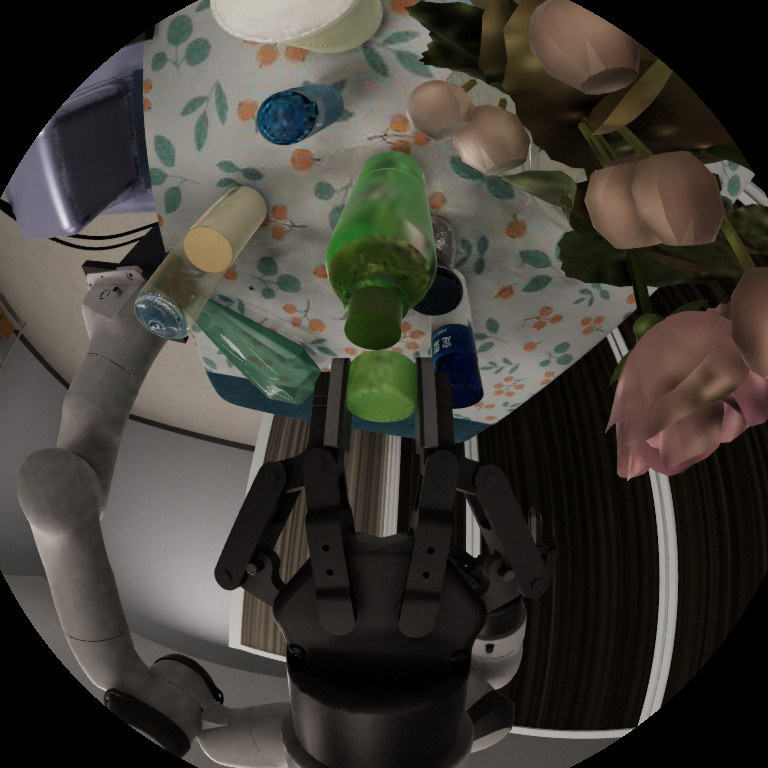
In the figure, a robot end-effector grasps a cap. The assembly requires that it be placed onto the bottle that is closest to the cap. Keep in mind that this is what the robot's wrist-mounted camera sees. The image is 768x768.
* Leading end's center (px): [383, 371]
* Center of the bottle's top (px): [372, 332]
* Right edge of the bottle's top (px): [401, 335]
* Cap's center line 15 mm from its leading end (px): [381, 401]
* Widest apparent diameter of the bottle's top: 58 px
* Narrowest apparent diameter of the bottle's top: 37 px
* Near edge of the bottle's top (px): [374, 311]
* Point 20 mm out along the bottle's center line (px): [368, 368]
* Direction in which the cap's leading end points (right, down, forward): [0.06, -0.84, 0.54]
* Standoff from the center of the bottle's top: 17.4 mm
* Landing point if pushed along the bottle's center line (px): [385, 340]
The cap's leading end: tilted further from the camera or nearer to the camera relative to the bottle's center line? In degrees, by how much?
Further, 1.3 deg
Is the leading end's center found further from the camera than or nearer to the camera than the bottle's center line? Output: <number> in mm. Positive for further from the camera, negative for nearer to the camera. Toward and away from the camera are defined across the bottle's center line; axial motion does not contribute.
+4.6
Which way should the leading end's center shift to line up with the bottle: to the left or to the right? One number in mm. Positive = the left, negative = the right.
+6.3
